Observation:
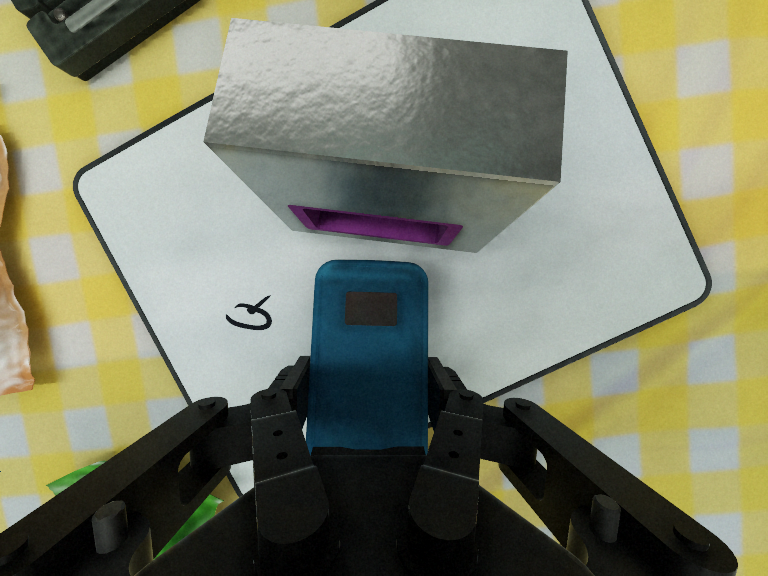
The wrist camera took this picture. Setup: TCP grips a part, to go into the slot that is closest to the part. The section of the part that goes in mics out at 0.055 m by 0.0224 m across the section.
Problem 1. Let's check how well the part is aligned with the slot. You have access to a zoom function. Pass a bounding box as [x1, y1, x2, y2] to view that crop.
[240, 170, 600, 530]
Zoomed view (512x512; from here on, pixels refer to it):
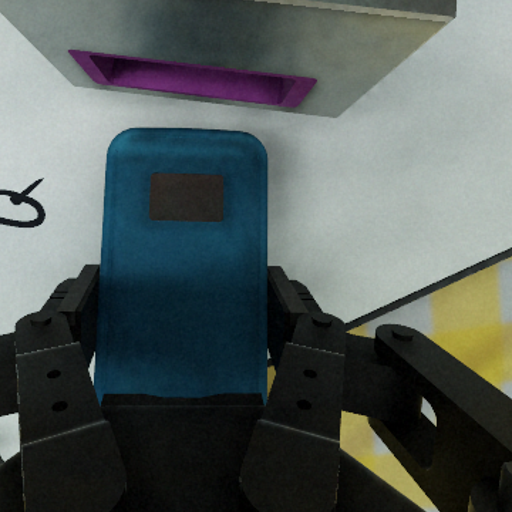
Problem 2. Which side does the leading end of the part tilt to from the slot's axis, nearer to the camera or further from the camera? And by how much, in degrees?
1 degree further
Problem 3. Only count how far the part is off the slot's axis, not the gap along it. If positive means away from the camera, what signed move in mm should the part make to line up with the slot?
-32.9 mm
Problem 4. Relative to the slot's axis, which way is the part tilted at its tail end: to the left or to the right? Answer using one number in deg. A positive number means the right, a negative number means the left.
+6
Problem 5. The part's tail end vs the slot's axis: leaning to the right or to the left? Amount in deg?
6 degrees right
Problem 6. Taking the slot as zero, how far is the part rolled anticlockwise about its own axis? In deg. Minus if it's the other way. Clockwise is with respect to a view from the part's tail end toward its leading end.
-4
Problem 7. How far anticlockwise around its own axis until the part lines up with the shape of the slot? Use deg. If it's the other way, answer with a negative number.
+4
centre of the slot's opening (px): (193, 81)
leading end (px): (188, 134)
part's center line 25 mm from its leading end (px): (186, 202)
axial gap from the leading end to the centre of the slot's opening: 8.8 mm
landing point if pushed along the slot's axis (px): (191, 110)
